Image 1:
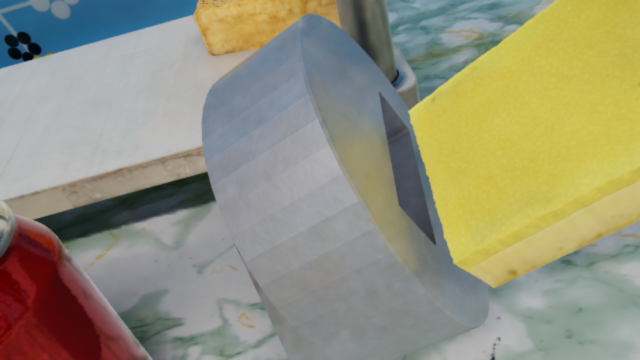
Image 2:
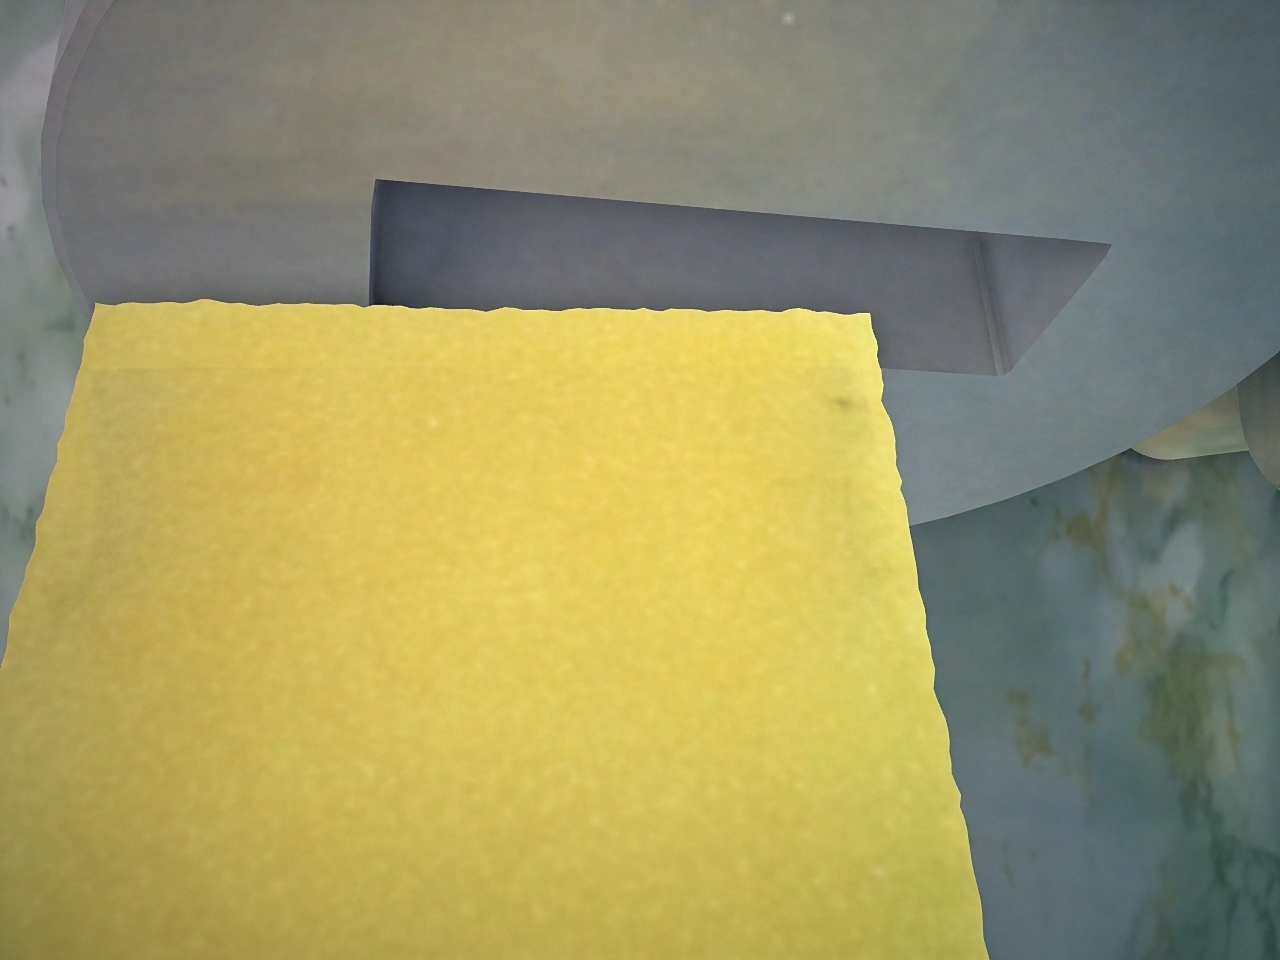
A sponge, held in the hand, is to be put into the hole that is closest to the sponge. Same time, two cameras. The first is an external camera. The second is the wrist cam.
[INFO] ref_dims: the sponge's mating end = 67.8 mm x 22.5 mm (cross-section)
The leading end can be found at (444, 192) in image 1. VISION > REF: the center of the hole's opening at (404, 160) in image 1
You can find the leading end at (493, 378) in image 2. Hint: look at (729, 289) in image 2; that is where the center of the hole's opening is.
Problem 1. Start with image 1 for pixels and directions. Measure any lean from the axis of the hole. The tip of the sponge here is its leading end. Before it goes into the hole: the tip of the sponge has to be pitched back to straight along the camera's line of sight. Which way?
Toward the lens

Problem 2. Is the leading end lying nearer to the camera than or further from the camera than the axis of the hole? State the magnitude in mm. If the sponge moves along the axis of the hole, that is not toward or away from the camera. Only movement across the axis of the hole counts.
Nearer, 16.3 mm

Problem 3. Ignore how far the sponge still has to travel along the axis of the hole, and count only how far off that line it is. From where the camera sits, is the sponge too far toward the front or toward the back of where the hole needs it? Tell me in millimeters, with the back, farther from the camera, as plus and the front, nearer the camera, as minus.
-16.3 mm

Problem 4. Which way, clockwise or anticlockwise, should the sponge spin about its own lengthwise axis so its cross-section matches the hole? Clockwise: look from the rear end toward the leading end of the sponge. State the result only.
Clockwise

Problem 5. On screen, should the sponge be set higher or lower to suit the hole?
higher

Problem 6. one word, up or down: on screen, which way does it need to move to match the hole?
up

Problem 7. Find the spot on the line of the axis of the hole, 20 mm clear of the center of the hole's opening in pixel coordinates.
(453, 133)

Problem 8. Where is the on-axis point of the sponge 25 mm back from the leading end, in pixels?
(511, 151)

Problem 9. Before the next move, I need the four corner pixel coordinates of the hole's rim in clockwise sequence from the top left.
(378, 89), (408, 129), (437, 248), (398, 205)

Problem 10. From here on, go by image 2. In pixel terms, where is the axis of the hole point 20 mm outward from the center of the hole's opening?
(746, 469)

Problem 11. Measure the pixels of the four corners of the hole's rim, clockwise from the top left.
(374, 177), (1114, 243), (1009, 377), (364, 332)

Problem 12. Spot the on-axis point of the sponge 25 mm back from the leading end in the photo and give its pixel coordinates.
(487, 614)

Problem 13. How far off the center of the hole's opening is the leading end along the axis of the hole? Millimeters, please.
10.5 mm

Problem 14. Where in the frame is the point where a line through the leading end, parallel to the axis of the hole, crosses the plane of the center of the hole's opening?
(493, 284)

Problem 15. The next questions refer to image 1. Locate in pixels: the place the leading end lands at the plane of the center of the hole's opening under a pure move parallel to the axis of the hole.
(416, 206)

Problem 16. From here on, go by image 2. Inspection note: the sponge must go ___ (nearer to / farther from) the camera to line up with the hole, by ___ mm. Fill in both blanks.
Farther from, 2.4 mm

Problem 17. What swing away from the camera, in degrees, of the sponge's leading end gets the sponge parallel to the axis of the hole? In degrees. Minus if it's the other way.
-7

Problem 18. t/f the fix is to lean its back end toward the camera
false
